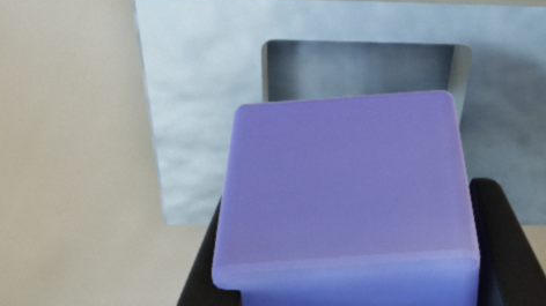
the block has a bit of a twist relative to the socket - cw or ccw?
ccw

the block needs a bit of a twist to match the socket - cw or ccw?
cw

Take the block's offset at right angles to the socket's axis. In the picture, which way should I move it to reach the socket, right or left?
right

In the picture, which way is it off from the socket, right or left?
left

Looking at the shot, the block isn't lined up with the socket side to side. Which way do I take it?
Right

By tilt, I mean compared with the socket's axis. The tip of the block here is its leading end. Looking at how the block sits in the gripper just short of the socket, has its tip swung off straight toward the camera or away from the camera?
Its tip has swung 6° toward the camera.

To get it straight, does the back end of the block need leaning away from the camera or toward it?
Toward the camera

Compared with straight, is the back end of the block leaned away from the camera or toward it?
Away from the camera

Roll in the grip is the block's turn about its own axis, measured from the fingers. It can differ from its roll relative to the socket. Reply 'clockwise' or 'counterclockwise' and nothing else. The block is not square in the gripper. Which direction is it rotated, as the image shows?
counterclockwise

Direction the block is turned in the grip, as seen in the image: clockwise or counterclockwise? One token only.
counterclockwise

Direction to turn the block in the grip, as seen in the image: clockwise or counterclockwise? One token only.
clockwise
